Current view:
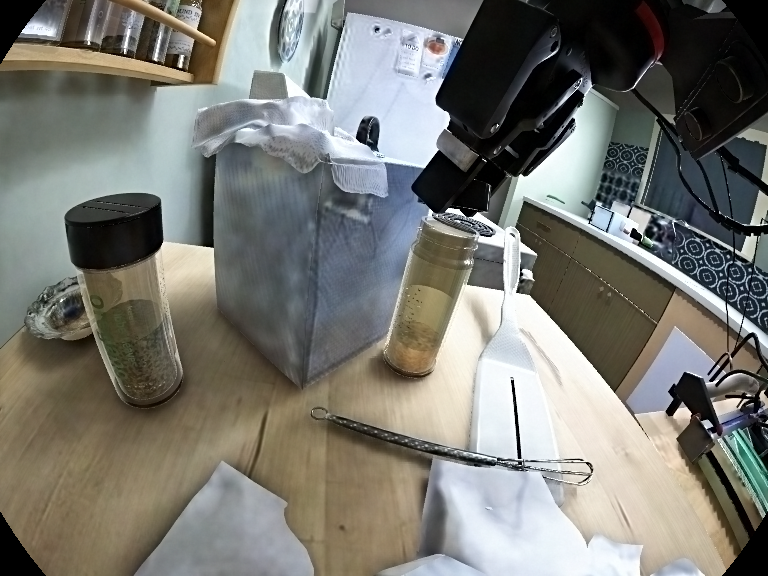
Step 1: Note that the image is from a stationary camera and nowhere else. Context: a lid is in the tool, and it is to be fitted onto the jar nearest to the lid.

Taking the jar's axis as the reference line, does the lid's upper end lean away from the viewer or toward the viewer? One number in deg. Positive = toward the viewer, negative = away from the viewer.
-10

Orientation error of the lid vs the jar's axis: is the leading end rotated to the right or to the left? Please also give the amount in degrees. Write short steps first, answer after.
Leading end at (453, 207)
10 mm back along its center line: (455, 190)
If it were straight, that would be at (457, 190)
The difference has a component of 2.4 px to the left
At about 1.75 px/mm, that's 2.4 / 1.75 = 1.4 mm
Its upper end leans asin(1.4 / 10) = 8° that way, so its leading end points to the right
Answer: right, 8°

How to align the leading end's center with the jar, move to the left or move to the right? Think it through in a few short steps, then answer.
Leading end at (453, 207), jar at (450, 225)
Gap along the axis ≈ 11.6 mm
Pushed straight on, it lands at (447, 226)
Its miss has a component of 2.8 px to the left
Scale that way ≈ 1.69 px/mm
Offset = 2.8 / 1.69 = 1.7 mm
Answer: right

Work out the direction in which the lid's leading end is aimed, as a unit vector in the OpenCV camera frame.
[-0.11, 0.96, 0.25]
